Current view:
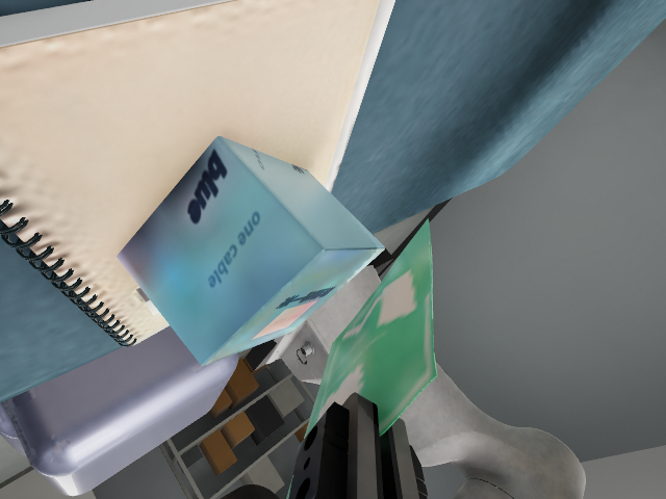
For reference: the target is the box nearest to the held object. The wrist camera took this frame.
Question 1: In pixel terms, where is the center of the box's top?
(305,300)

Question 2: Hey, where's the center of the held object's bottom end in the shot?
(350,345)

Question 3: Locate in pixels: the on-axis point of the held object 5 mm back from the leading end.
(361,352)

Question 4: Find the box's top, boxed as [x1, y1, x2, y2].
[200, 247, 387, 368]

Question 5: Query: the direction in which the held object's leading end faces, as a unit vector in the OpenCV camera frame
[-0.86, -0.50, -0.05]

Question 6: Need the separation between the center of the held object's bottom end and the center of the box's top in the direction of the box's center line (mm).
30

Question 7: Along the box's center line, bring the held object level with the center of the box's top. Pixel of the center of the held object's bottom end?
(306,287)

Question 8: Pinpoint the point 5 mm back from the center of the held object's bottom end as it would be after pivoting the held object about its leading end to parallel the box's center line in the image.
(357,356)

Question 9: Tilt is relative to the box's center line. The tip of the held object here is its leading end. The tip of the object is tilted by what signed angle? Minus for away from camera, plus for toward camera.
+16°

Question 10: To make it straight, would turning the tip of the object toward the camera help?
No

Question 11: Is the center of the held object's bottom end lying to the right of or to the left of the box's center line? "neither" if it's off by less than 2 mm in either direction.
Right

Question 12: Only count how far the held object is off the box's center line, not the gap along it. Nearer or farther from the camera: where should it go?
farther

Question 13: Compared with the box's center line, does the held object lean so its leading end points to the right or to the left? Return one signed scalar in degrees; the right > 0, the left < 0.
-23

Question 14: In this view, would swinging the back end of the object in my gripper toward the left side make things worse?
No

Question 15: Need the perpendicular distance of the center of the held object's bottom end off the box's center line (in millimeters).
21
